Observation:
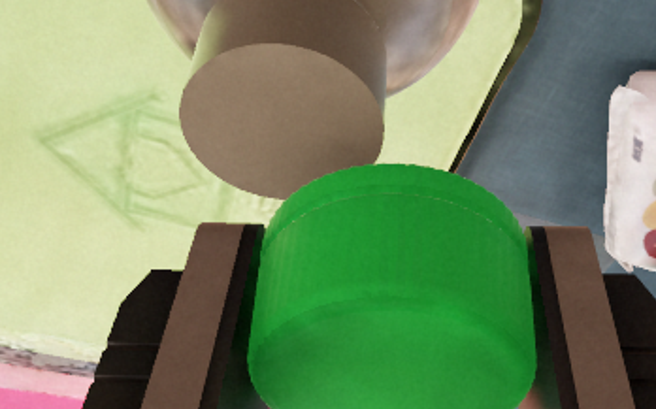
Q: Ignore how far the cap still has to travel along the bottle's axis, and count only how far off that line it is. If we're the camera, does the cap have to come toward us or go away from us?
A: toward us

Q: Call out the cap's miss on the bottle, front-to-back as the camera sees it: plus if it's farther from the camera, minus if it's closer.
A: +3 mm

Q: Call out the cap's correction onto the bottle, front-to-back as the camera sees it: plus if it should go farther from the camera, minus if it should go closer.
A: -3 mm

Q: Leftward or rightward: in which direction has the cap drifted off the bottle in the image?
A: Rightward
